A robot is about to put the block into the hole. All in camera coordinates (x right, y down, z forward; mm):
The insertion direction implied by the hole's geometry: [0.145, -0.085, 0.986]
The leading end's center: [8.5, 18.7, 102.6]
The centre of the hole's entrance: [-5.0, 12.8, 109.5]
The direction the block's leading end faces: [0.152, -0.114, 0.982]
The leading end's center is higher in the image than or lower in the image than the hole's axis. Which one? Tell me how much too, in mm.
lower, 5.3 mm
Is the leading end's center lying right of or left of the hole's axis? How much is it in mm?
right, 14.4 mm
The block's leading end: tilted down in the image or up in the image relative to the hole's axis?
up
